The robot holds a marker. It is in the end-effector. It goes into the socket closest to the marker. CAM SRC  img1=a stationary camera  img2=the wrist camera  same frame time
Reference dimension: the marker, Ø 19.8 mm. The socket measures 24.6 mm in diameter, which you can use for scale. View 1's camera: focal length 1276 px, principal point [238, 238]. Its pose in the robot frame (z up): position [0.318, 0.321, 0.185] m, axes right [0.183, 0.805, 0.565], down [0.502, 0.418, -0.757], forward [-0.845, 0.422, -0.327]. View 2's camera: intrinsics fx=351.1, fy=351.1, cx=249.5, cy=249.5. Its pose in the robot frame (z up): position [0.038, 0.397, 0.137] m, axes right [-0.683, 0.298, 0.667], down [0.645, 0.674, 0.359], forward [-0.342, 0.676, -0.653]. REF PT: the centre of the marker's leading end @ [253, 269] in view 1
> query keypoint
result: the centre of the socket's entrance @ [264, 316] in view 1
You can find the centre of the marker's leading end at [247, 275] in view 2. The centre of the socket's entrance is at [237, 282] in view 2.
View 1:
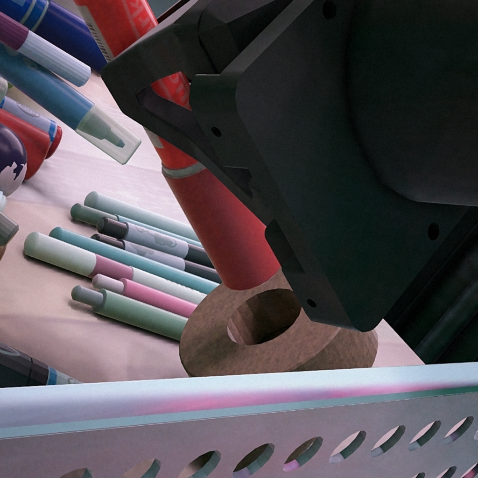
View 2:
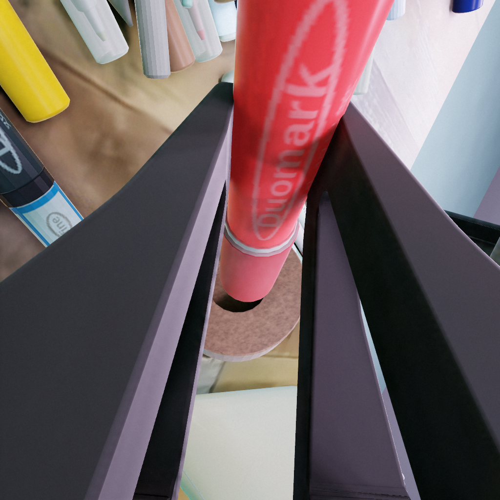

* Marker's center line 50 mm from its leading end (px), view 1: [183, 138]
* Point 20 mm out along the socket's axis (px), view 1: [237, 268]
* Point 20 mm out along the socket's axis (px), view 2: [240, 265]
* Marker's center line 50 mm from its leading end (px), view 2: [263, 207]
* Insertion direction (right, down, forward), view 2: [-0.08, 0.40, 0.91]
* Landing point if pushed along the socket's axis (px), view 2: [243, 289]
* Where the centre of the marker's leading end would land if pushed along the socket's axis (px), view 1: [276, 311]
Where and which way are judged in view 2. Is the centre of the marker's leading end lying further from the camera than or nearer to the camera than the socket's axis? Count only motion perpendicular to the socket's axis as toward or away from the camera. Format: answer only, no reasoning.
Nearer
